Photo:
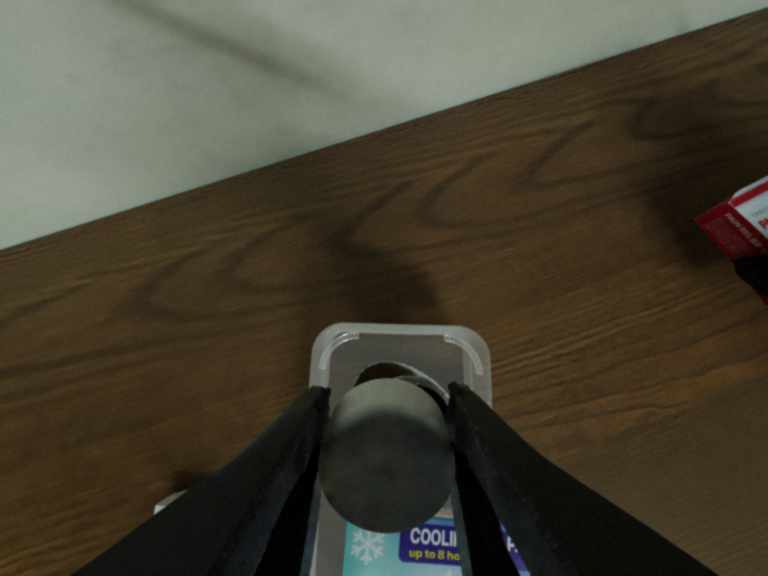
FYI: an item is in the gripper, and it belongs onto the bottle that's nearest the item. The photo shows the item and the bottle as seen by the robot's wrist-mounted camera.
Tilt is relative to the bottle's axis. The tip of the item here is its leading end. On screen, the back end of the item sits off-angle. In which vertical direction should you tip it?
Up

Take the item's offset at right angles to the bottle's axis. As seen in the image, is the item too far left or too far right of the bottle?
Too far left
